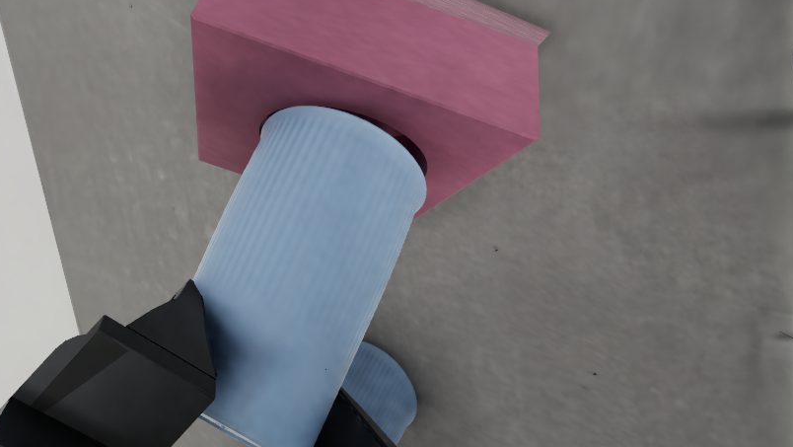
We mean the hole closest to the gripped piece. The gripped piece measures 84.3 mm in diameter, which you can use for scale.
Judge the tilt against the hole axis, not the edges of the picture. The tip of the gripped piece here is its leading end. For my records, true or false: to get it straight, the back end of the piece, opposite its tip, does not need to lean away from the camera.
False
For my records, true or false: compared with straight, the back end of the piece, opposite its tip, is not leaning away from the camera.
True
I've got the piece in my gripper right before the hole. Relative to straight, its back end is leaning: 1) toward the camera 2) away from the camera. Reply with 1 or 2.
1
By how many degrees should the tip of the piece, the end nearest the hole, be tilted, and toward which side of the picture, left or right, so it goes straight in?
8° to the left
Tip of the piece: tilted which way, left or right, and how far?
8° to the right
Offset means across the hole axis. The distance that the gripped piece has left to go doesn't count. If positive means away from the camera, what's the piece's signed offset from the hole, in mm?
-5 mm
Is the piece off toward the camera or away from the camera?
toward the camera
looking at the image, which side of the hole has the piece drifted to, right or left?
right
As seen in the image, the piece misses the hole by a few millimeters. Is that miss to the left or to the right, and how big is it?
To the right, 1 mm
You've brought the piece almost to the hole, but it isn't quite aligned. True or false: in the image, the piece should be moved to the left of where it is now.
True
